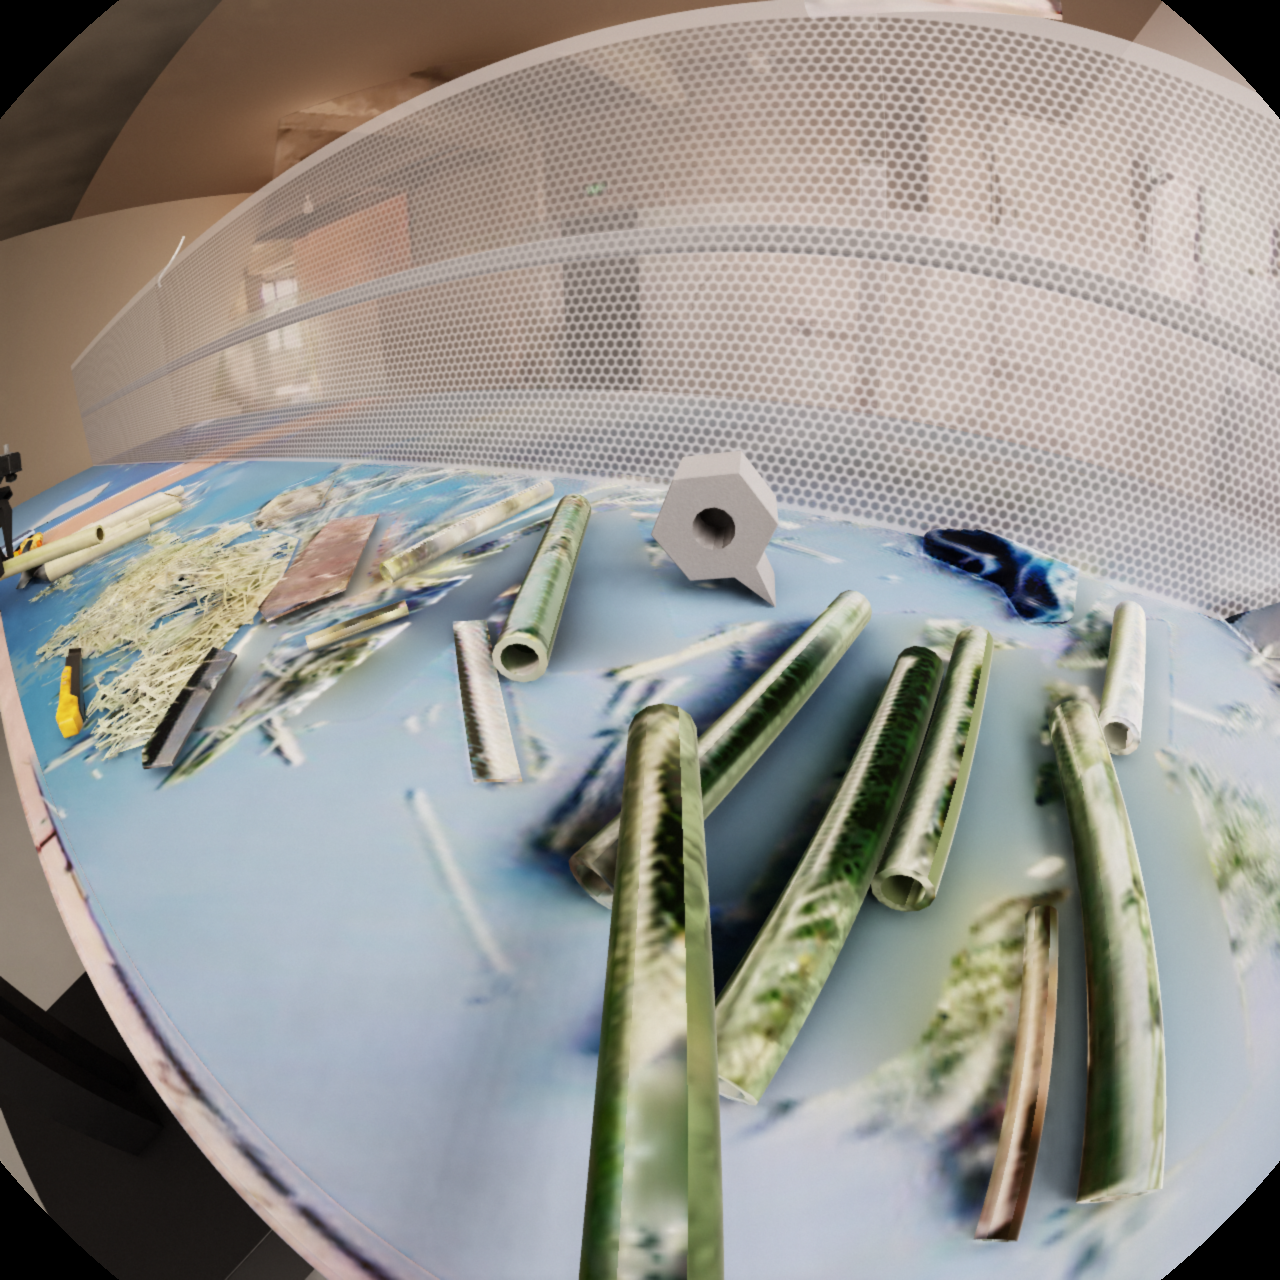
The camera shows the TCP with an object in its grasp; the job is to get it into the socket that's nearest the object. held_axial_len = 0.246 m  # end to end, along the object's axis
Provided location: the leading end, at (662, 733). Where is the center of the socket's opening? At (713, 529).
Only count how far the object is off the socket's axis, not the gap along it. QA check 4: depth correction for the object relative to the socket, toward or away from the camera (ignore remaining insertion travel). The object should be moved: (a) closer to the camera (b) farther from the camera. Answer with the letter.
a
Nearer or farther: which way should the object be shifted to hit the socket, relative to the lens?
Nearer
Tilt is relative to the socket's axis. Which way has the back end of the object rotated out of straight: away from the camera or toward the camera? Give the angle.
Toward the camera, 8°
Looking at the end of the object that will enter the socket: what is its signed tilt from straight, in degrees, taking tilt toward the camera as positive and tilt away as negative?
-8°
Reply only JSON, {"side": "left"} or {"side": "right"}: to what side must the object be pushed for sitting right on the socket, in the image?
{"side": "right"}
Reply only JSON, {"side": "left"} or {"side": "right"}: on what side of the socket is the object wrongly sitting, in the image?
{"side": "left"}
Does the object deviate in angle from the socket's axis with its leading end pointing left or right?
left
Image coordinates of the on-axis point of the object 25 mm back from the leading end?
(662, 778)
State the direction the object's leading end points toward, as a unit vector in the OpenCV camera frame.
[0.03, -0.44, 0.90]
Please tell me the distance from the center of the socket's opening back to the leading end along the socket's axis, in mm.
180
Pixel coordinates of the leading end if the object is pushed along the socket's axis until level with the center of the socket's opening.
(706, 536)
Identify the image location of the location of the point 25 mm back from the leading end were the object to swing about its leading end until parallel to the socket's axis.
(650, 784)
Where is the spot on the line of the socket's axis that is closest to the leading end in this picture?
(675, 724)
